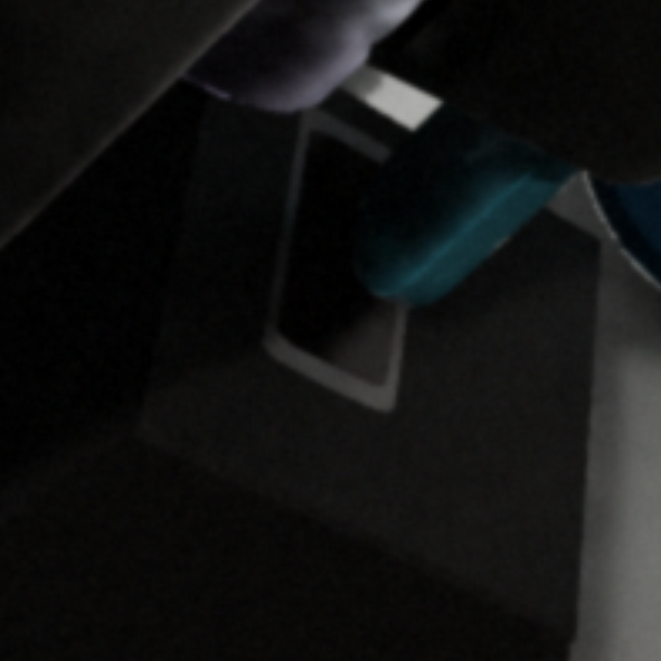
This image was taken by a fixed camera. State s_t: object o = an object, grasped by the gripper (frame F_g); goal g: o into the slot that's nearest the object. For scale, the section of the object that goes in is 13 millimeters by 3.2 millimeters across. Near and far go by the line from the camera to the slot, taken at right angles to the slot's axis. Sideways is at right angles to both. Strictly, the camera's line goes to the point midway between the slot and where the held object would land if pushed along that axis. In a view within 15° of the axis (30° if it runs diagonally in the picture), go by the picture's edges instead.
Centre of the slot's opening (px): [347, 255]
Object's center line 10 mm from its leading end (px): [462, 180]
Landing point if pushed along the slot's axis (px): [354, 277]

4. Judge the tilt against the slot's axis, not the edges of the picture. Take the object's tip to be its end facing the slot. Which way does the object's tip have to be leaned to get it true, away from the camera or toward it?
Away

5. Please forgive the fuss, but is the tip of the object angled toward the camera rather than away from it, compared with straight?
Yes

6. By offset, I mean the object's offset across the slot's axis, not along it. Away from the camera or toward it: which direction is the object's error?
Toward the camera.

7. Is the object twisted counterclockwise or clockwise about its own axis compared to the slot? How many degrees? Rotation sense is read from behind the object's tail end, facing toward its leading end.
Counterclockwise, 5.4 degrees

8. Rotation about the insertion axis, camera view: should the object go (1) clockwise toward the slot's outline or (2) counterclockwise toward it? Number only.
1

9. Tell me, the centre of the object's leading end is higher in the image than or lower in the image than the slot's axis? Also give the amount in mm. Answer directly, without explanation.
Lower, 1.5 mm
